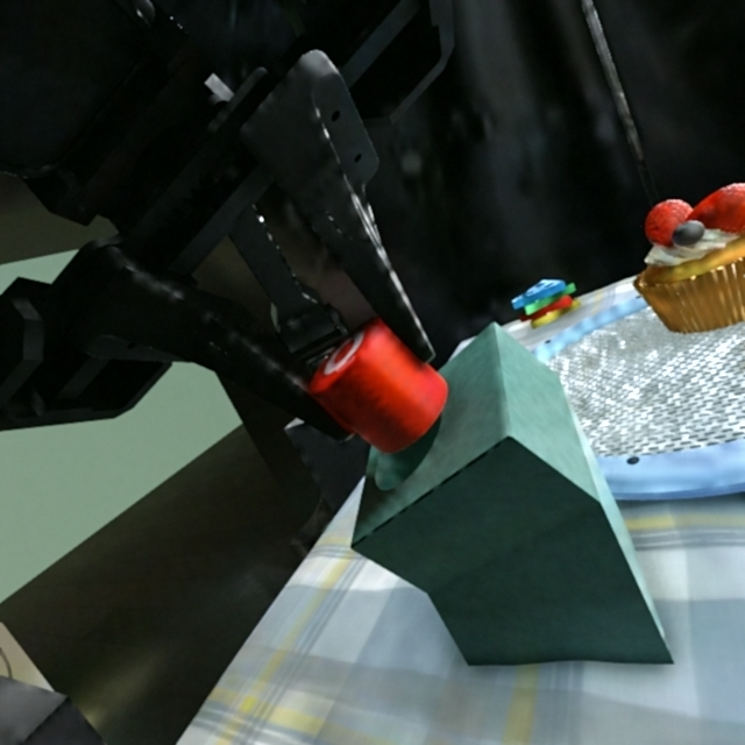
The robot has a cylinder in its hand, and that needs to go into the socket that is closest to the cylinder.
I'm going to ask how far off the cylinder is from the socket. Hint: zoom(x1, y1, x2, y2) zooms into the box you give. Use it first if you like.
zoom(300, 310, 520, 530)
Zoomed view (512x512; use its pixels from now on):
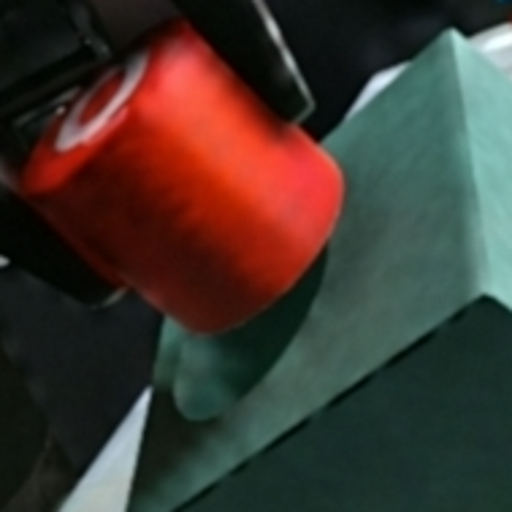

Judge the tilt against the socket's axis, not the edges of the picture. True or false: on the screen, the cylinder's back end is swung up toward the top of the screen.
True

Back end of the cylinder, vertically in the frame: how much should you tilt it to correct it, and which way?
7°, down

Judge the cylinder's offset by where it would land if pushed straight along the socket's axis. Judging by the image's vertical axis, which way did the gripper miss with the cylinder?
Up

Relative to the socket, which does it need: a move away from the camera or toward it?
away

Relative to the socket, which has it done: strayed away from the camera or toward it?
toward

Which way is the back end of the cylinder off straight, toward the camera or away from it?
Toward the camera, by 4°.

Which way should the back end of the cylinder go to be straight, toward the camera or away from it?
Away from the camera, by 4°.
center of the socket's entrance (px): [248, 312]
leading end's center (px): [257, 245]
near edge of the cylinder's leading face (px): [303, 274]
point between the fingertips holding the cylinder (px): [218, 198]
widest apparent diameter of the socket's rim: 239 px
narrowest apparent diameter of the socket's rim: 95 px
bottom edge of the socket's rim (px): [180, 411]
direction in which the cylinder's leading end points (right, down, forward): [0.70, 0.65, 0.31]
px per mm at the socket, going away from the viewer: 2.9
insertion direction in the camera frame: [0.79, 0.57, 0.25]
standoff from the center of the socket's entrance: 6.0 mm
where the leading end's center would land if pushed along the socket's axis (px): [292, 270]
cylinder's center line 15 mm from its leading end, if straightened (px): [168, 182]
